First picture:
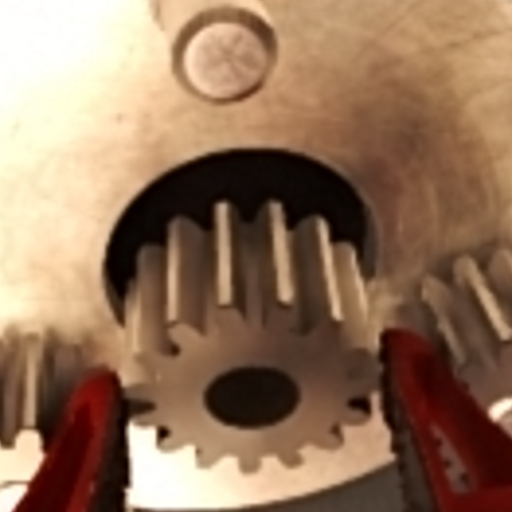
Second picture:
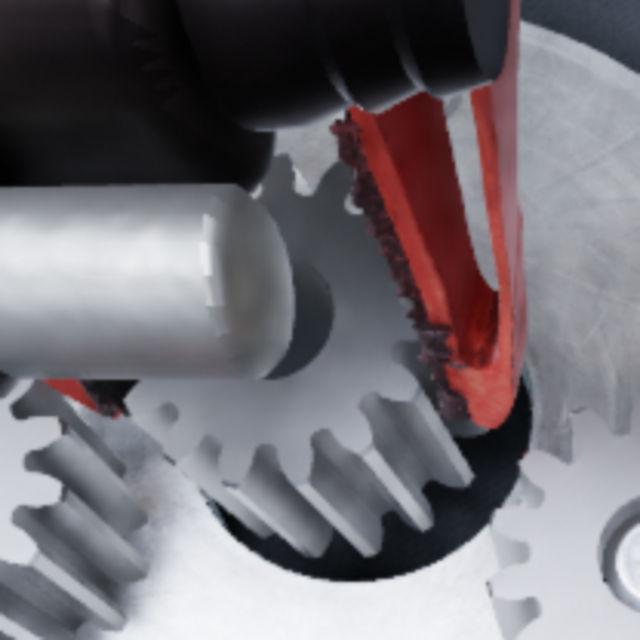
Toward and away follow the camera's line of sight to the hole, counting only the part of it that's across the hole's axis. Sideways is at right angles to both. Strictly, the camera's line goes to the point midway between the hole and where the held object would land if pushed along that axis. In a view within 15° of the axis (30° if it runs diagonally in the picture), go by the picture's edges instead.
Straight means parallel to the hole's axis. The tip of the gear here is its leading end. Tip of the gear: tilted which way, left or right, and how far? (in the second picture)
7.4° to the right
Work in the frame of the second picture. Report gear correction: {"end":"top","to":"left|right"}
{"end":"top","to":"right"}
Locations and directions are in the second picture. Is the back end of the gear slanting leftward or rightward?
It slants leftward.
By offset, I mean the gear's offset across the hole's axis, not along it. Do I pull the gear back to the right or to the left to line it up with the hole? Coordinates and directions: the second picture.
right
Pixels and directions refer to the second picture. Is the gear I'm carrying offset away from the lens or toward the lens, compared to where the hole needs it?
It's offset toward the lens.
